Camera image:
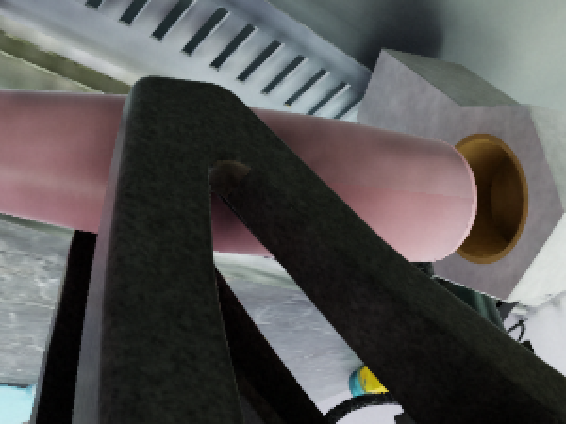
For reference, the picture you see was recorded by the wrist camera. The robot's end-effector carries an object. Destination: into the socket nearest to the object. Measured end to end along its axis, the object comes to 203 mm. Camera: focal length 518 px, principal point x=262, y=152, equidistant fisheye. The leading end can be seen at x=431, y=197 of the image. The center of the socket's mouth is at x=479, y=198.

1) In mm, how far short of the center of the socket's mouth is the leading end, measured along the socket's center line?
16 mm

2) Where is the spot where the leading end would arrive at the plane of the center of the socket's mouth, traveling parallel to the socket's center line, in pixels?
x=478, y=198

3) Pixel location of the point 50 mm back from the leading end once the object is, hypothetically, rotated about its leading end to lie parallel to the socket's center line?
x=220, y=192

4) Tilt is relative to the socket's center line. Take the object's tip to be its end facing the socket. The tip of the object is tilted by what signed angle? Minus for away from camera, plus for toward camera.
-11°

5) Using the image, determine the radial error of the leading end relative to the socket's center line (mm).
0 mm
